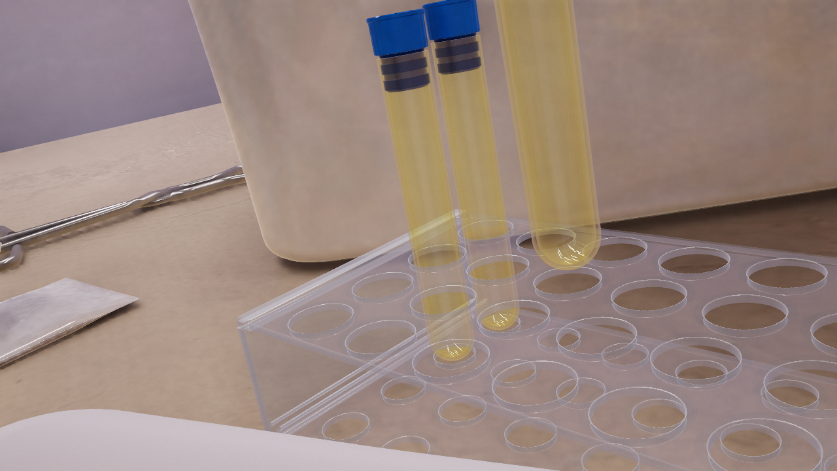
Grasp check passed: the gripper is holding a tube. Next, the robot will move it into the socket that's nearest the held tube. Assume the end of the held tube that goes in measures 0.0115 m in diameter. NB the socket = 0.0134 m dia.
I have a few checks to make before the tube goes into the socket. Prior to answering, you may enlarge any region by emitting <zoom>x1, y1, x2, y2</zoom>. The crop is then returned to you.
<zoom>390, 20, 810, 440</zoom>
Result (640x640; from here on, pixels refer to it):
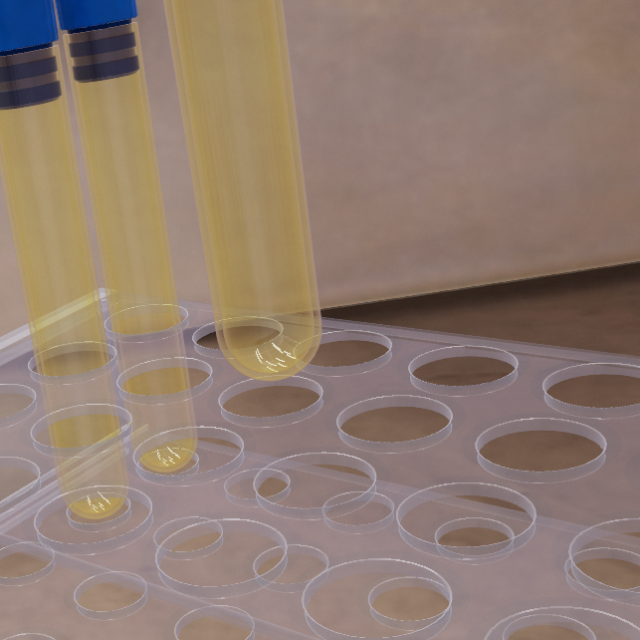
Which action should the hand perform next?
Move the tube 3.0 mm right and 2.1 mm away from the camera. Then slide it straight in.
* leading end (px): (275, 376)
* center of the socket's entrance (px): (313, 479)
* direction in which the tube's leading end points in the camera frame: [0.19, 0.93, 0.32]
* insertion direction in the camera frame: [0.17, 0.93, 0.32]
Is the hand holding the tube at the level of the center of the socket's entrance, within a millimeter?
no
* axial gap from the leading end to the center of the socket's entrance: 14.1 mm
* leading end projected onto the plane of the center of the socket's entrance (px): (288, 489)
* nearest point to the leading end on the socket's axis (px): (301, 367)
